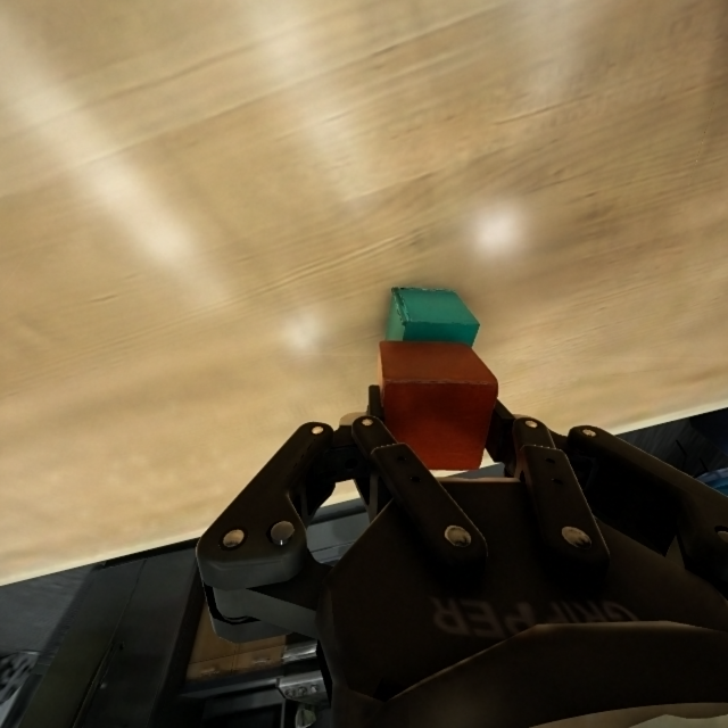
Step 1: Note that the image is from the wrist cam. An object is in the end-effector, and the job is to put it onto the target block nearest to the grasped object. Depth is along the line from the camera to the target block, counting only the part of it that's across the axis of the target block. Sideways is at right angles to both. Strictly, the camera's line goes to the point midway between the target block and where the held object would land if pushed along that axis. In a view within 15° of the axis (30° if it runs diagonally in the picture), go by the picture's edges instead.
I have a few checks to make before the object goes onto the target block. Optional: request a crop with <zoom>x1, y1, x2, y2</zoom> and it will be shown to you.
<zoom>310, 290, 550, 530</zoom>
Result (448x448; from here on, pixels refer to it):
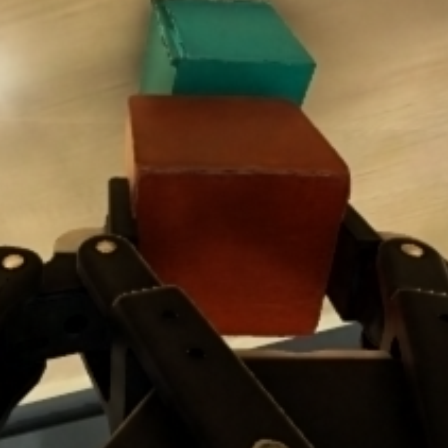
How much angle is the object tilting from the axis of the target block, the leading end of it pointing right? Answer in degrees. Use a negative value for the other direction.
0
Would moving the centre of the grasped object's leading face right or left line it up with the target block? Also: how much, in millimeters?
Right, 14.4 mm
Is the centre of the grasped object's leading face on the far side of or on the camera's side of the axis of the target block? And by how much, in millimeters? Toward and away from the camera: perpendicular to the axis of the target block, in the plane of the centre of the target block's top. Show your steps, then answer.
Leading end at [201, 166], target block at [230, 120]
Gap along the axis ≈ 8.1 mm
Pushed straight on, it lands at [195, 151]
Its miss has a component of 14.7 px away from the camera
Scale that way ≈ 2.3 px/mm
Offset = 14.7 / 2.3 = 6.4 mm
So: Far side, 6.4 mm
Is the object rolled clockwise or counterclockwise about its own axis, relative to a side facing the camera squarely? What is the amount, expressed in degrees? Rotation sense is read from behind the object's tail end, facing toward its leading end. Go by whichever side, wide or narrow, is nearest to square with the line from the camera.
Clockwise, 22 degrees
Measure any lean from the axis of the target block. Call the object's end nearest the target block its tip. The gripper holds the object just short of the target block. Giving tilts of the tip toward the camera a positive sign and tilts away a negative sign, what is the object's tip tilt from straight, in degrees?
-14°
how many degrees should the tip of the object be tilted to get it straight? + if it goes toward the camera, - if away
+14°
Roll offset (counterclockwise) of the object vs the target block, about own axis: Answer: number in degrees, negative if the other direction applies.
+4
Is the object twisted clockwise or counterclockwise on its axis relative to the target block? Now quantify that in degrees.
Counterclockwise, 4 degrees
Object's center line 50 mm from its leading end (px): [233, 261]
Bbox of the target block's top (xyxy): [152, 57, 319, 173]
